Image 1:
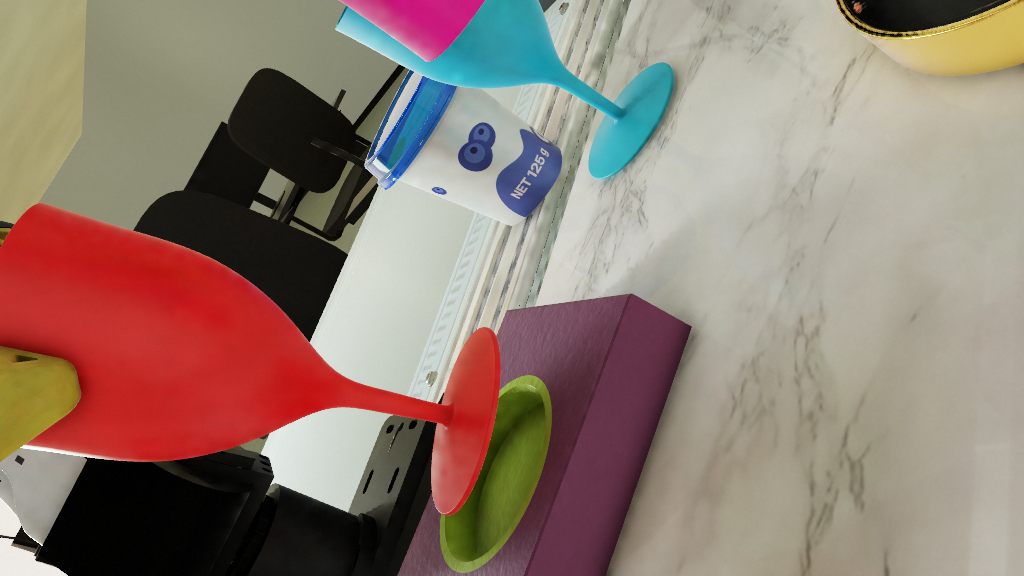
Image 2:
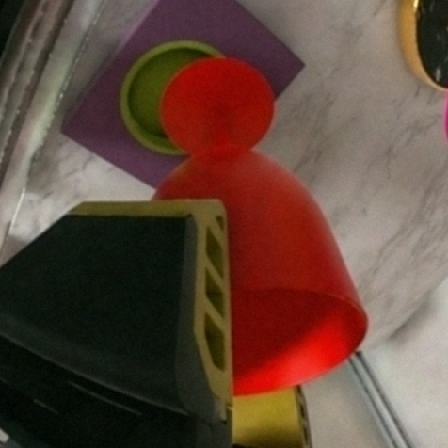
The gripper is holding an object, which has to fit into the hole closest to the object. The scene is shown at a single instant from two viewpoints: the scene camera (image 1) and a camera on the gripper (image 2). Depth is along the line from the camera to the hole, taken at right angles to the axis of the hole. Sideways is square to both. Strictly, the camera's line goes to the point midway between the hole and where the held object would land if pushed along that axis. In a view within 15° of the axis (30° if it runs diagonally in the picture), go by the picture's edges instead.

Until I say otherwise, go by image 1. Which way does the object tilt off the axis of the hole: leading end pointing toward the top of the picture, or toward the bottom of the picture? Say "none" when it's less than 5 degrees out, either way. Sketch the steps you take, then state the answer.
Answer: Leading end at [466, 419]
50 mm back along its center line: [343, 392]
If it were straight, that would be at [354, 369]
The difference has a component of 25.7 px toward the bottom of the picture
At about 2.66 px/mm, that's 25.7 / 2.66 = 9.7 mm
Its back end leans asin(9.7 / 50) = 11° that way, so its leading end points toward the top of the picture
So: up
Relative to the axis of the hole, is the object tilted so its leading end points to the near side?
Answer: yes
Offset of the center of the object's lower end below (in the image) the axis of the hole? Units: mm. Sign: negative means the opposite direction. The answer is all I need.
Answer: -14.3
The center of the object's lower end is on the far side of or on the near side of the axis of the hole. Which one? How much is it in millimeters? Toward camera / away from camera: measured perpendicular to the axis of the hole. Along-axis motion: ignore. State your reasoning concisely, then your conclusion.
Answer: Image 1: leading end at [466, 419], hole at [492, 469]
Image 2: leading end at [217, 111], hole at [181, 100]
Let g be the gap along the axis, d the offset away from image 1's camera, and s the offset downward in image 1
s ≈ -14.3 mm
In image 1 it looks 17.4 mm out along the axis: 0.91 g + 0.41 d + 0.01 s = 17.4
In image 2 it looks 16.2 mm out along the axis: 0.4 g - 0.84 d + 0.37 s = 16.2
Solving: g = 25.4 mm, d = -13.5 mm
So: 13.5 mm to the near side
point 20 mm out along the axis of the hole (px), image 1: [452, 452]
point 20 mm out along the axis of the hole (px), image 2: [186, 111]
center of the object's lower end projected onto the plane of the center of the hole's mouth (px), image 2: [208, 97]
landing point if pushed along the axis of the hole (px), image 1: [518, 443]
